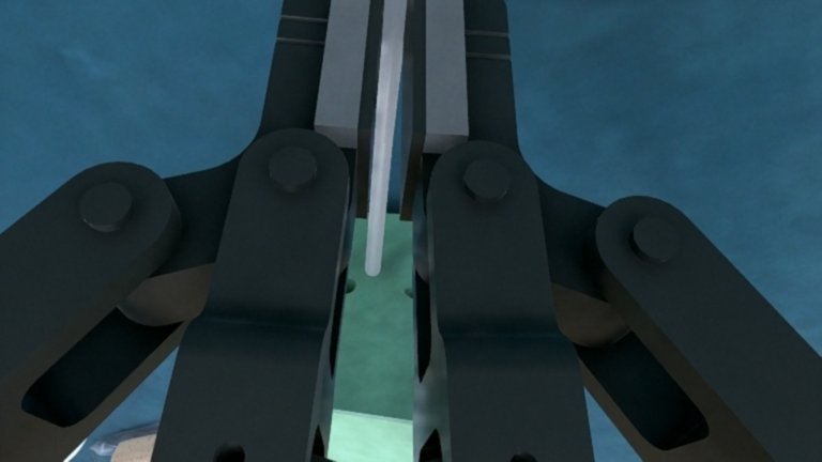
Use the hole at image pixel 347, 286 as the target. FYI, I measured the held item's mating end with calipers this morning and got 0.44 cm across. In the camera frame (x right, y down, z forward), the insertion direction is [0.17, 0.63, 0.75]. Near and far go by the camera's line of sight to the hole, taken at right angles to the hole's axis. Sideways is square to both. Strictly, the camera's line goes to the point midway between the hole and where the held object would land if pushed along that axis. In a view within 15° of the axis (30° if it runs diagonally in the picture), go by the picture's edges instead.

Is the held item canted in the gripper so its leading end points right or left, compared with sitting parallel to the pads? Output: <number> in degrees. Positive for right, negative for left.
0

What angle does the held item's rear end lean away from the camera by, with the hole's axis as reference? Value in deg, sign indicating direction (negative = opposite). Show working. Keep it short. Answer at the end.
Leading end at (372,270)
50 mm back along its center line: (381,162)
If it were straight, that would be at (324,141)
The difference has a component of 32.8 px toward the camera
At about 2.93 px/mm, that's 32.8 / 2.93 = 11.2 mm
Its rear end leans asin(11.2 / 50) = 13° that way, so its leading end points away from the camera
Final answer: -13

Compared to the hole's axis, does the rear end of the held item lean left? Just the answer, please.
No
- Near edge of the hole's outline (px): (349,292)
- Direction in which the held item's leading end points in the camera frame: [-0.09, 0.53, 0.84]
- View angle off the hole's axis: 38°

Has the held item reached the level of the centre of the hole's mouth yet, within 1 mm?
No
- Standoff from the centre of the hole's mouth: 3.7 mm
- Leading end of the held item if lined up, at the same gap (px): (344,278)
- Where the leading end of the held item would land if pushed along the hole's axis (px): (375,277)
